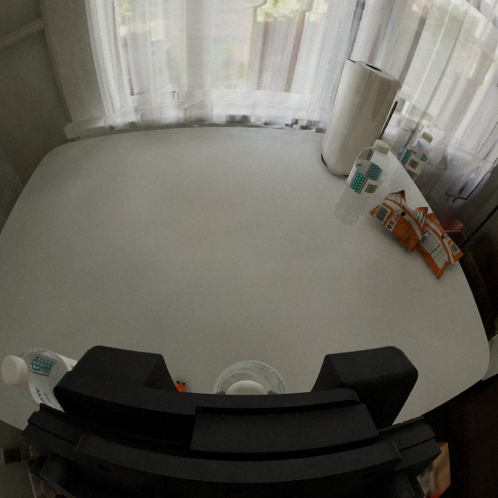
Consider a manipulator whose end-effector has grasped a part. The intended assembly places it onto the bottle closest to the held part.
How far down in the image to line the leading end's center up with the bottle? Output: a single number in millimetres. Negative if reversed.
-3

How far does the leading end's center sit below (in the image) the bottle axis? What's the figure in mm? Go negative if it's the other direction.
3

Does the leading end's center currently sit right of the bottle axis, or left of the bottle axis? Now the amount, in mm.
7 mm left

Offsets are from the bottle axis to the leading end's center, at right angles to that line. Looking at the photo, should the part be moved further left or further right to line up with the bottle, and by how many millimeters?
Further right, 7 mm

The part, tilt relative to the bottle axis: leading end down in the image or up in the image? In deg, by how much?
Unclear from this view: somewhere between 26° up and 22° down. I'd look again from closer, or from another side.

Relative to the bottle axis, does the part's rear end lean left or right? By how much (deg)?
Unclear from this view: probably between 30° left and 18° right. I'd look again from closer, or from another side.
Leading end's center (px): (246, 400)
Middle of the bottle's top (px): (256, 396)
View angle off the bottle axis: 7°
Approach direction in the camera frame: [-0.08, 0.55, 0.83]

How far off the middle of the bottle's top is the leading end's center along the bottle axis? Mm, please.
Unclear from nearly end-on: roughly 0 to 7 mm. A look from the side would settle it.
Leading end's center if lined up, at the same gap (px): (257, 396)
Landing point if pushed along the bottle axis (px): (246, 400)
